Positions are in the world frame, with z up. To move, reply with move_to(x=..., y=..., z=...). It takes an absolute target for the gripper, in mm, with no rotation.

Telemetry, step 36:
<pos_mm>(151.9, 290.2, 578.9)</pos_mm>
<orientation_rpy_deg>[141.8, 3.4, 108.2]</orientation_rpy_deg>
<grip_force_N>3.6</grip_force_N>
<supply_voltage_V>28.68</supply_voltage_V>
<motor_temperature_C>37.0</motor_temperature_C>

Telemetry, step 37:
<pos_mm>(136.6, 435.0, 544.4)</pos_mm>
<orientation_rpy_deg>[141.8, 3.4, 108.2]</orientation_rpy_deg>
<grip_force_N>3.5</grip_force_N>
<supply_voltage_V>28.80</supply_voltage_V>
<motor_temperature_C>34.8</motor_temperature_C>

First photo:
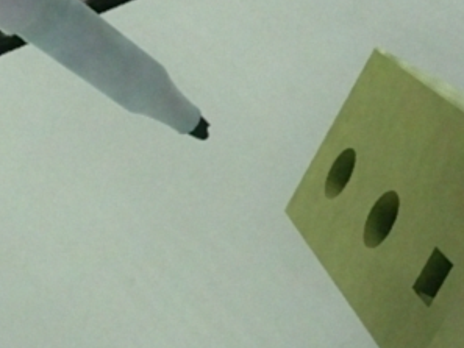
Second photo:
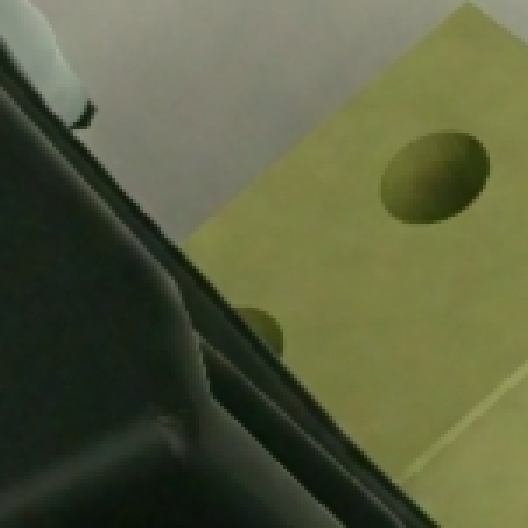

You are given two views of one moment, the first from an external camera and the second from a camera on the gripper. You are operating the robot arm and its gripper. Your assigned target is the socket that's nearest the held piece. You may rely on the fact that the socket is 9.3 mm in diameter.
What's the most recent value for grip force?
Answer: 3.5 N
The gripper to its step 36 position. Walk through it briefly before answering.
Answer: Now at (136.6, 435.0, 544.4)
Move by (15.3, -144.8, 34.5)
x: 136.6 + 15.3 = 151.9
y: 435.0 - 144.8 = 290.2
z: 544.4 + 34.5 = 578.9
=> move_to(x=151.9, y=290.2, z=578.9)
